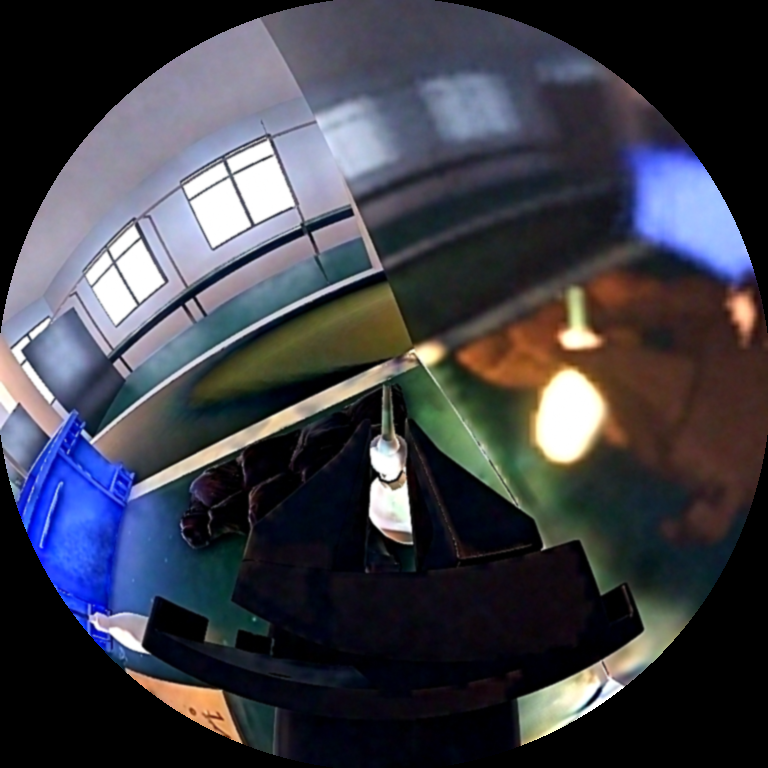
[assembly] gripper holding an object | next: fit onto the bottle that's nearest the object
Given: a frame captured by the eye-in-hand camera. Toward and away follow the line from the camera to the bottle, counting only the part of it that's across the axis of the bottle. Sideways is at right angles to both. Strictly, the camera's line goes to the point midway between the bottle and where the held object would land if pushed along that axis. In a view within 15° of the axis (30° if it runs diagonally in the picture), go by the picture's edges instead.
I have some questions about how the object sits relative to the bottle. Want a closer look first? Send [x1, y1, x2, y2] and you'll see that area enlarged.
[330, 390, 450, 510]
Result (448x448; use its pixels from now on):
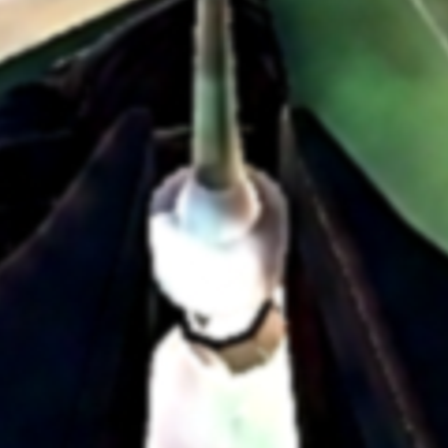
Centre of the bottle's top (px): (222, 304)
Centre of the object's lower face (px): (219, 259)
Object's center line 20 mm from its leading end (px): (216, 162)
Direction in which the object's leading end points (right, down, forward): [0.03, 0.72, 0.69]
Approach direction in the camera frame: [0.28, 0.70, 0.66]
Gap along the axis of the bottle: 2.3 mm
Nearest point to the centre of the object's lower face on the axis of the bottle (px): (217, 295)
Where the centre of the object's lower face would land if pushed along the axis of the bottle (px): (224, 268)

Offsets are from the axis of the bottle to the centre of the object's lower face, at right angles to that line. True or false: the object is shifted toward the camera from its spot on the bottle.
False

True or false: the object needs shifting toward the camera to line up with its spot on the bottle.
True

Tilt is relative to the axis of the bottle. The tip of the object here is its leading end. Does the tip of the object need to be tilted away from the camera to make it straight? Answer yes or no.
no
